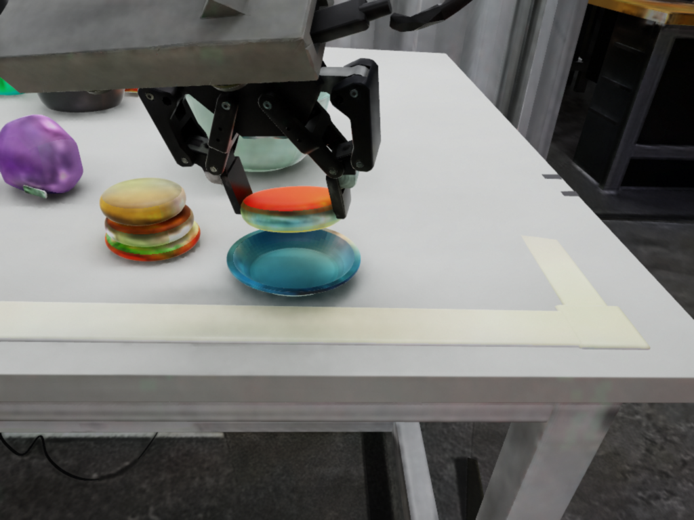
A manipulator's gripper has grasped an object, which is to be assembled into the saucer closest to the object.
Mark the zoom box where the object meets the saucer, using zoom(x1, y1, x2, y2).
zoom(190, 110, 440, 360)
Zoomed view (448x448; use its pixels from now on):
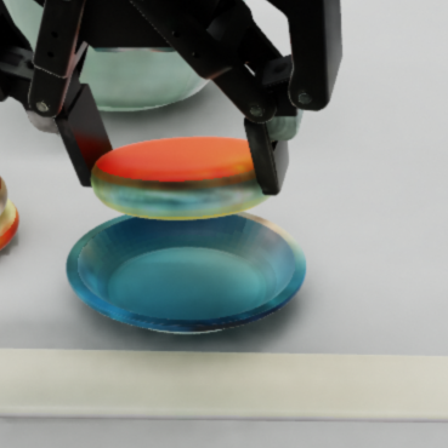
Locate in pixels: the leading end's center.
(187,199)
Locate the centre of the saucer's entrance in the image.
(187,260)
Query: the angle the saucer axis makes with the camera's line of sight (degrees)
57.3°
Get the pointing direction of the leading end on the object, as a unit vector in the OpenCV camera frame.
[0.03, 0.93, 0.36]
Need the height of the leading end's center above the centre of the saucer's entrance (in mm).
29.5 mm
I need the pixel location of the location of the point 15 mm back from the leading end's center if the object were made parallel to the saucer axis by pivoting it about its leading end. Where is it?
(187,165)
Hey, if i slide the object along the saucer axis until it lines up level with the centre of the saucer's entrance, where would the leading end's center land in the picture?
(187,260)
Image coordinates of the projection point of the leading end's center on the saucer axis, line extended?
(187,199)
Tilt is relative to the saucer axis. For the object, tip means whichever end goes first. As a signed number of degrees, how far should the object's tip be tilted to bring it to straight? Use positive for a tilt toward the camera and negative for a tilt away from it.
-12.6°
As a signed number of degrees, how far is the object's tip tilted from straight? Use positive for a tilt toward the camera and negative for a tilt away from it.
+12.6°
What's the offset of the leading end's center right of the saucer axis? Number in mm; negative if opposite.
0.1
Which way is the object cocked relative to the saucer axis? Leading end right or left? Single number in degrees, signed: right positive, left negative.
3.6
